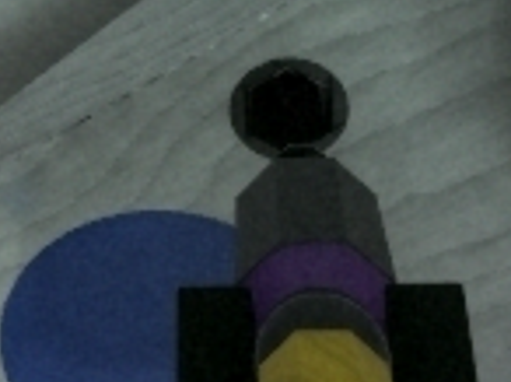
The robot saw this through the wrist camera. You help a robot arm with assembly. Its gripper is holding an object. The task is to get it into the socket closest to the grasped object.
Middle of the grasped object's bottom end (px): (300, 168)
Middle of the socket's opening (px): (288, 110)
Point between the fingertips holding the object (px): (314, 293)
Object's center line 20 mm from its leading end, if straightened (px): (317, 282)
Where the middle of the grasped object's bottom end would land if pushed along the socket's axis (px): (294, 126)

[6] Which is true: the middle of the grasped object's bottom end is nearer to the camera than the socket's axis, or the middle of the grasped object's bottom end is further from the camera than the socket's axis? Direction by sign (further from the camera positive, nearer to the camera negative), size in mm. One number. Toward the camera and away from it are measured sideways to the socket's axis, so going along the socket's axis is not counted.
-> 2.2

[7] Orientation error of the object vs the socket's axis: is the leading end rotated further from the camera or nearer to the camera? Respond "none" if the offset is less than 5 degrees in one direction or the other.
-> Further

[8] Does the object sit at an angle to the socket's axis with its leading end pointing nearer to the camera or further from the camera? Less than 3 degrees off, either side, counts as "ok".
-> Further
